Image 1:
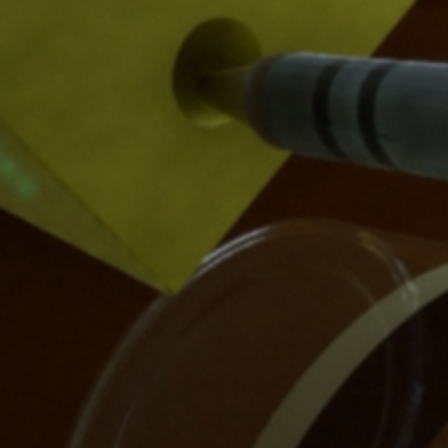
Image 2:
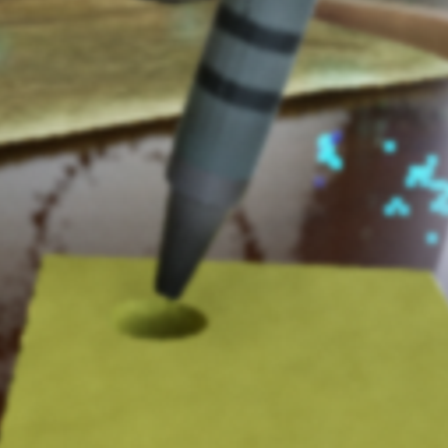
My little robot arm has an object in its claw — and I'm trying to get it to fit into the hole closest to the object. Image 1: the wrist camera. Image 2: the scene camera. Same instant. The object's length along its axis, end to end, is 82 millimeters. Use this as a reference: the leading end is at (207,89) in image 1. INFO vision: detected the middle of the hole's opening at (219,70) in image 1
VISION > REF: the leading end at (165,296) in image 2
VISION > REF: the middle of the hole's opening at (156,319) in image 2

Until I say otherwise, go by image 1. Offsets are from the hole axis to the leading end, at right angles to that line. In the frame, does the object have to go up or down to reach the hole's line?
It has to go up in the frame.
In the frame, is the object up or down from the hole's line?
It's down from the line in the frame.
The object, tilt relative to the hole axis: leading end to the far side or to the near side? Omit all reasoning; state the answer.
far side
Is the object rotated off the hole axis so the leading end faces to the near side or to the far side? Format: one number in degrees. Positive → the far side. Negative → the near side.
13
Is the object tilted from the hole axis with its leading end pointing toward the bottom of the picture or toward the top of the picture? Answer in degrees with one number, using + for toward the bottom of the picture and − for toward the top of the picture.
8
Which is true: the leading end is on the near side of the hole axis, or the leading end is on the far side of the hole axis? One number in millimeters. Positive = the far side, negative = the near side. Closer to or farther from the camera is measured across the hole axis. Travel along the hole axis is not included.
-1.7
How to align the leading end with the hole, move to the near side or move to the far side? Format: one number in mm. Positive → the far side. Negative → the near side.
1.7
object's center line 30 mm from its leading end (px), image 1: (427,113)
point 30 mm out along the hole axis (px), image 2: (170,8)
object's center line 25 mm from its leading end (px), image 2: (249,58)
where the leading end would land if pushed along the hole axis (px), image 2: (165,309)
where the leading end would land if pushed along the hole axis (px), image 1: (196,85)
